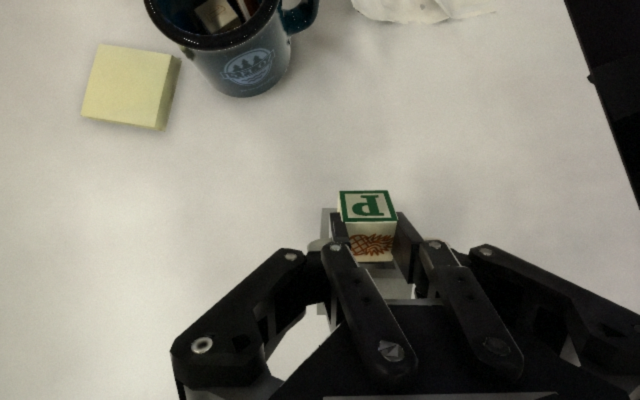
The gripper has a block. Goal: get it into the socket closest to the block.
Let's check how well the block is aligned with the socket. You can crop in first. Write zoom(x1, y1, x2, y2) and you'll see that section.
zoom(300, 180, 440, 320)
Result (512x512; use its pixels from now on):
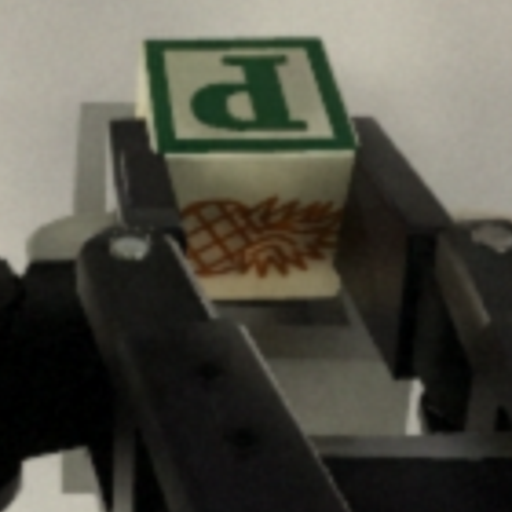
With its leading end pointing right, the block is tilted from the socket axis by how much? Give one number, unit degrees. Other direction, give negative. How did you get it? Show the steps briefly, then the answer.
Leading end at (229, 235)
20 mm back along its center line: (239, 140)
If it were straight, that would be at (235, 123)
The difference has a component of 4.5 px right
At about 6.48 px/mm, that's 4.5 / 6.48 = 0.7 mm
Its rear end leans asin(0.7 / 20) = 2° that way, so its leading end points left
Answer: -2
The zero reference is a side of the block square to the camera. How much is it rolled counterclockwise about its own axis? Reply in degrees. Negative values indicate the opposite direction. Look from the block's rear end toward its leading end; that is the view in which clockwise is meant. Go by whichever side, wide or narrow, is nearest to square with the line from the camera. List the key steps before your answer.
Across its leading end, its midline runs from (139, 236) to (318, 233)
Square to the camera, that would run from (140, 223) to (320, 246)
So it's rolled about 12° counterclockwise
Answer: +12
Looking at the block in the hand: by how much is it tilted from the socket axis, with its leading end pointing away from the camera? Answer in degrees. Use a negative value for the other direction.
+15
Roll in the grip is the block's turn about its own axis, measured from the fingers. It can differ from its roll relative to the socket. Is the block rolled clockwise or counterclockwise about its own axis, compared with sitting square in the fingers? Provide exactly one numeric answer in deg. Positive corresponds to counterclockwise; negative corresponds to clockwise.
-1
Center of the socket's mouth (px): (231, 268)
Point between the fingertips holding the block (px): (238, 177)
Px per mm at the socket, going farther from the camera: 3.0
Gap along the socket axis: 7.2 mm
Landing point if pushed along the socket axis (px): (226, 273)
